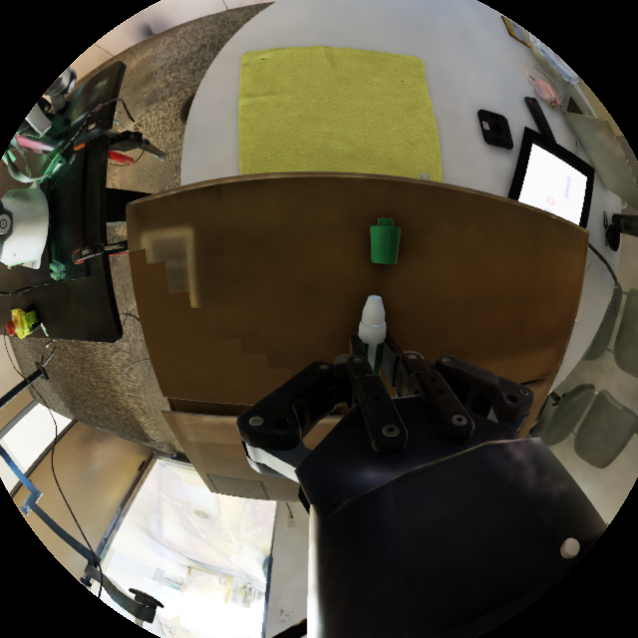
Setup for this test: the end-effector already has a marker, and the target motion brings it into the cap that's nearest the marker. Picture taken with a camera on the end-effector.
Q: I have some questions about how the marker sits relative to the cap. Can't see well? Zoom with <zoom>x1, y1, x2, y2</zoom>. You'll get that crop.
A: <zoom>280, 210, 420, 350</zoom>
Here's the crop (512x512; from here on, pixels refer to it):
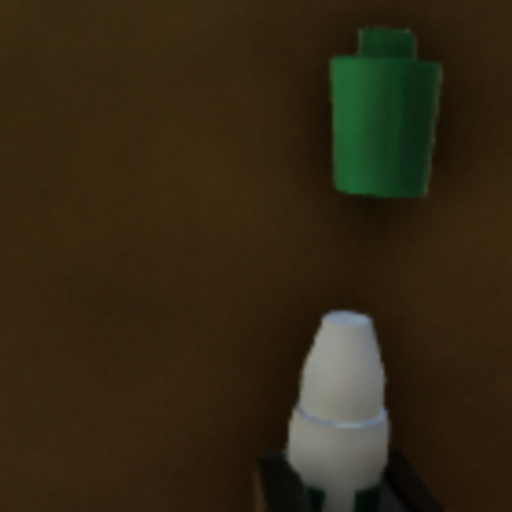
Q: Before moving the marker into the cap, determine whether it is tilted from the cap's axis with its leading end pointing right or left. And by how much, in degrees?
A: 0°
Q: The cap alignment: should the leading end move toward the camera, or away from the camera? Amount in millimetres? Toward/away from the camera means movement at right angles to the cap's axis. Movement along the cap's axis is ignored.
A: Hard to tell from this view: probably between 5.0 mm toward and 21.0 mm away. A closer look or another angle would help.
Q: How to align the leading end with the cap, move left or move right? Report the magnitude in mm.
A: Right, 4.3 mm
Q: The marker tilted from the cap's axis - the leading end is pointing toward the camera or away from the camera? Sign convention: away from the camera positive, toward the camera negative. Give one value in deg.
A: -2
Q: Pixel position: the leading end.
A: (347, 318)
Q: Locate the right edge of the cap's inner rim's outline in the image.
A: (422, 194)
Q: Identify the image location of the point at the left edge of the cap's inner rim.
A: (339, 188)
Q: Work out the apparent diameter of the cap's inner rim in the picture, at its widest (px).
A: 83 px
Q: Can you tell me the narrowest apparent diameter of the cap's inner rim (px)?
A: 8 px
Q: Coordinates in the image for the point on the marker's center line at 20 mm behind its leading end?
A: (339, 427)
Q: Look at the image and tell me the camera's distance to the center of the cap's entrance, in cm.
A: 16.0 cm
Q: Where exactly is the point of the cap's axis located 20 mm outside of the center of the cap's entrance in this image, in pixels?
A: (373, 302)
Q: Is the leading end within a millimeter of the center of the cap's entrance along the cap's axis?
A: No
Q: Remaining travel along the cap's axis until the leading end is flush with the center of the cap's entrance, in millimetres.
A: 21.1 mm
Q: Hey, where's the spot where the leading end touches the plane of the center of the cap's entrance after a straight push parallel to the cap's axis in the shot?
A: (355, 195)
